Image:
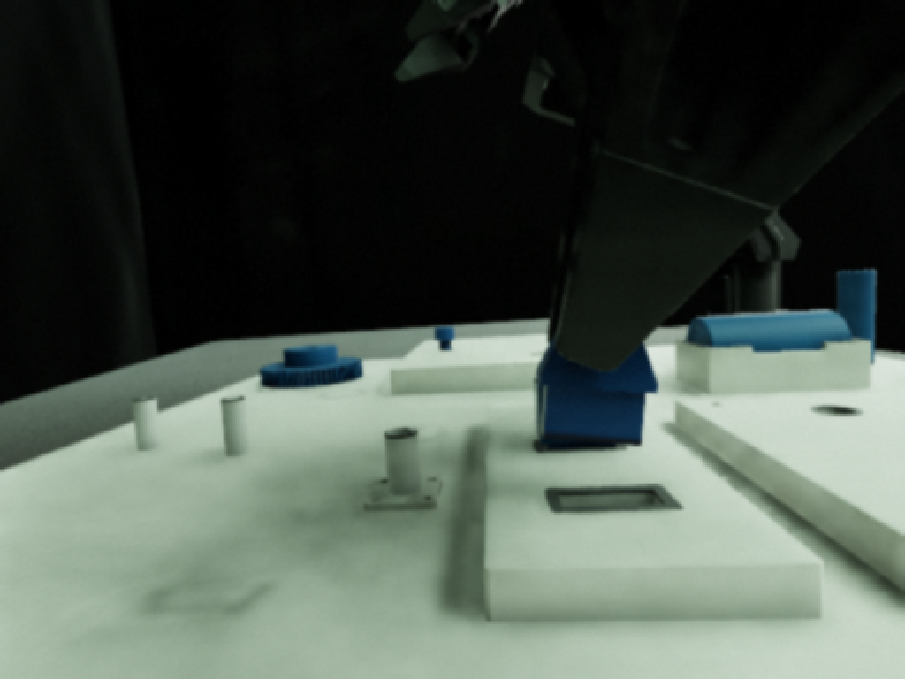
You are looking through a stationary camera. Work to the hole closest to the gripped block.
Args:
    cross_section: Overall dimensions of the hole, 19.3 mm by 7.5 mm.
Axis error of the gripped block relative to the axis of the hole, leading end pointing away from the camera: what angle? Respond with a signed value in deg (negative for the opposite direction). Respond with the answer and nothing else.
-2

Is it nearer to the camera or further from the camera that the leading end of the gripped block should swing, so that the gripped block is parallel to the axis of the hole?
further

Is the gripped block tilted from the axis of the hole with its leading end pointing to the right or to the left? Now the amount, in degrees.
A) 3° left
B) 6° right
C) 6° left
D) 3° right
C

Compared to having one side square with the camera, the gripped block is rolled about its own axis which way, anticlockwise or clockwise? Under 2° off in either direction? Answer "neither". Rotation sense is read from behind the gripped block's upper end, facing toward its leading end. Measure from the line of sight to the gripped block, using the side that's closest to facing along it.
anticlockwise

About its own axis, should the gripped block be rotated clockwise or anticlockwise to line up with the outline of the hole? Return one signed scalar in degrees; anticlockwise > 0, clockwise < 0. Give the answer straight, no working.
1

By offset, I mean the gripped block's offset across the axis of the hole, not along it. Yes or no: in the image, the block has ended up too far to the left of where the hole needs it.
Yes

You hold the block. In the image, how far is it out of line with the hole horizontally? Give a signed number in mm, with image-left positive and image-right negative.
+3.4 mm
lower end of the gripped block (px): (589, 437)
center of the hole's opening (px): (609, 498)
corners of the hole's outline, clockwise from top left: (556, 492), (653, 489), (666, 504), (561, 507)
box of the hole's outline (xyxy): [556, 489, 666, 507]
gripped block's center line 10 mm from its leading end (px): (593, 386)
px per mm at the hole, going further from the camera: 2.0
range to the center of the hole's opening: 11.1 cm
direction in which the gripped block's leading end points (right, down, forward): [-0.05, 0.99, 0.09]

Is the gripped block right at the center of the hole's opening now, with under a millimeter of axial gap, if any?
no
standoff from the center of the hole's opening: 12.1 mm
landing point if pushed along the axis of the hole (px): (591, 498)
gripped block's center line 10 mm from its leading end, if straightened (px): (587, 386)
